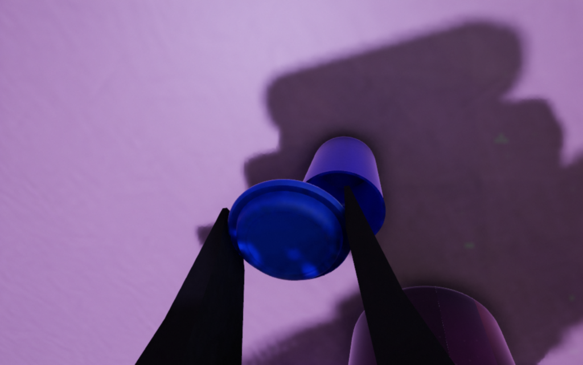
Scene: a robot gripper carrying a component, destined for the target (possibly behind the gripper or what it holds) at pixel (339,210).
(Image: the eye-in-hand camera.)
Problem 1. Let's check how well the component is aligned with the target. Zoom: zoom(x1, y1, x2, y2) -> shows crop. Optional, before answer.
zoom(120, 50, 400, 330)
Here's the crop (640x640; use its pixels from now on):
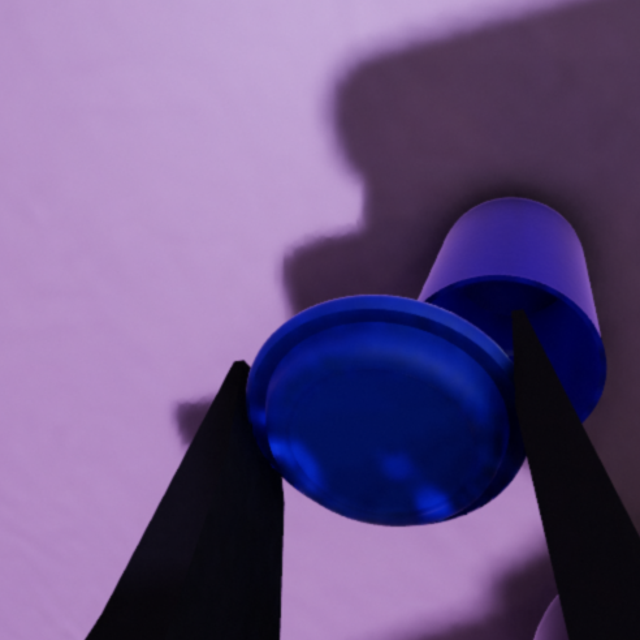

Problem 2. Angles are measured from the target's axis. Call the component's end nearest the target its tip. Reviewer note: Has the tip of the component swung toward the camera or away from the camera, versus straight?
The tip has swung 4° toward the camera.

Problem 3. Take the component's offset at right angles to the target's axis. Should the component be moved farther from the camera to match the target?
Yes
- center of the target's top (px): (500, 367)
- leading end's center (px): (388, 410)
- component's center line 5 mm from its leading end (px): (382, 435)
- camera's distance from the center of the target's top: 15.7 cm
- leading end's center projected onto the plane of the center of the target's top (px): (406, 342)
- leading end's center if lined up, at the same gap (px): (492, 438)
